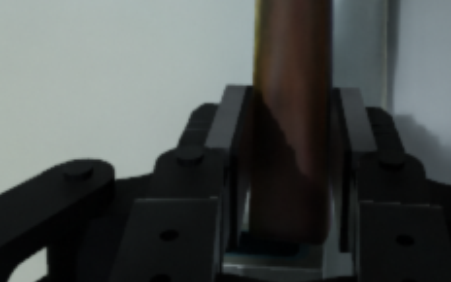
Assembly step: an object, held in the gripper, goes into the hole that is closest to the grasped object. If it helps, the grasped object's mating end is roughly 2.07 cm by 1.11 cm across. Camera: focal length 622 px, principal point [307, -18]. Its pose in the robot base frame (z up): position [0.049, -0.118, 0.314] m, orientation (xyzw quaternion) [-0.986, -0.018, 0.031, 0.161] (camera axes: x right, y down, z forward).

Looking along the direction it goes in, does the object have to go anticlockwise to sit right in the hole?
Yes
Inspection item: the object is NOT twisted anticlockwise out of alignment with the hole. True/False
True
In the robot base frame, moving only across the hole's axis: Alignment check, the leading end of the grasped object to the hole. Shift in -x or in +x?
-x
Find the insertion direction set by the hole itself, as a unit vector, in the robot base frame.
[0.00, -0.92, -0.38]
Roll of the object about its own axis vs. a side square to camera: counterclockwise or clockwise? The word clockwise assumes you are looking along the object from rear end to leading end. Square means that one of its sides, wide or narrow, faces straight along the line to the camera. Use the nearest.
clockwise
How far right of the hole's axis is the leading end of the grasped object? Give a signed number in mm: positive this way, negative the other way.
+8.0
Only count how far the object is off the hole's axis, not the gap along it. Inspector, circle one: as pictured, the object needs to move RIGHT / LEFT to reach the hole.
Left
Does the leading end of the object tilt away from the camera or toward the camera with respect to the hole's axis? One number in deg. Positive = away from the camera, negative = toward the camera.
+1
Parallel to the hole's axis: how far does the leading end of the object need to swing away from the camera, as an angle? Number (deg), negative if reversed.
-1
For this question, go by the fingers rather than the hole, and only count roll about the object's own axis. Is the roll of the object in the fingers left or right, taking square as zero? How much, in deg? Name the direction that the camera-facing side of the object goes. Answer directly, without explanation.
left, 13°
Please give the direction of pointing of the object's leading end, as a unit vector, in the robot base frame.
[0.00, -0.92, -0.40]
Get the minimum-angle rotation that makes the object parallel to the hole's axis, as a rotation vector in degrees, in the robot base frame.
[-1, 0, 0]
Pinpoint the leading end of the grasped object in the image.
[290, 235]
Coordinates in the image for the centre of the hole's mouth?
[258, 243]
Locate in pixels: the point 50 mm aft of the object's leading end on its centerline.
[294, 44]
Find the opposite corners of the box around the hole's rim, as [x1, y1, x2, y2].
[212, 230, 301, 257]
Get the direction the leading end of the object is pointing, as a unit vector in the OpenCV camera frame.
[-0.02, 1.00, 0.09]
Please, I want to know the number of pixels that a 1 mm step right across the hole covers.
3.9
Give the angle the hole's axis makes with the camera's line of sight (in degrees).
63°
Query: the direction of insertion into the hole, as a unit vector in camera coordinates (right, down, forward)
[-0.02, 1.00, 0.07]
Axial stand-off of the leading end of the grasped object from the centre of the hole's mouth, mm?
2.1 mm
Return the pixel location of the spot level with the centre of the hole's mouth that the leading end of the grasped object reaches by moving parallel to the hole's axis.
[289, 243]
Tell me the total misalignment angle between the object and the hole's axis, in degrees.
1°
